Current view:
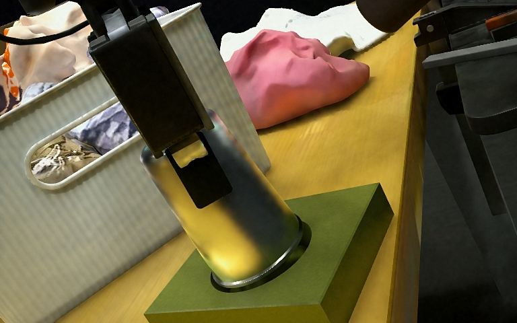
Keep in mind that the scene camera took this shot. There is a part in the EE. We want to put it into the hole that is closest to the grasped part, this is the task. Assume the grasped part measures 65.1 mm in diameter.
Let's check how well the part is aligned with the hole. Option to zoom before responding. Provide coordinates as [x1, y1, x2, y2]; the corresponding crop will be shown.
[170, 153, 340, 323]
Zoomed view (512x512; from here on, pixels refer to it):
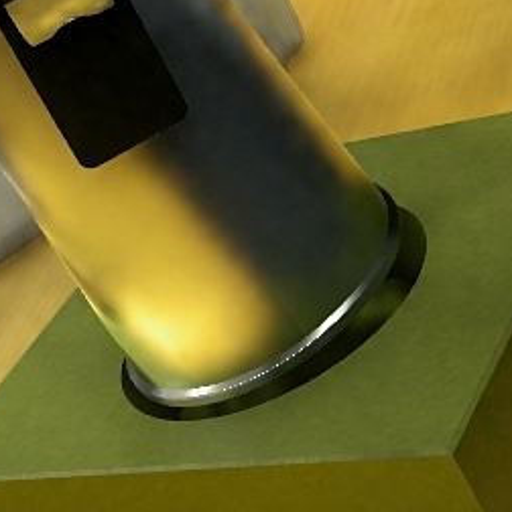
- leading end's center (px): [263, 289]
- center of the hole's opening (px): [271, 303]
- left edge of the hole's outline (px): [122, 390]
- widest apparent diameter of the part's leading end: 317 px
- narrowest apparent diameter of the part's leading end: 150 px
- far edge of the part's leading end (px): [228, 229]
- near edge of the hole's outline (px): [314, 378]
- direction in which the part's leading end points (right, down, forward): [0.51, 0.78, 0.36]
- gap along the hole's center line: 4 mm
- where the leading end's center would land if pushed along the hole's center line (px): [271, 302]

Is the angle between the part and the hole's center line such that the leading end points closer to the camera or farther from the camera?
farther

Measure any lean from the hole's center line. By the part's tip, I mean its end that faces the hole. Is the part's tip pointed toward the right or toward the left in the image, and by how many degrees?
Toward the right, 4.9°

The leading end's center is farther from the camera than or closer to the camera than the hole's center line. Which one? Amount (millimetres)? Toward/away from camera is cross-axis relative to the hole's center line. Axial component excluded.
0 mm
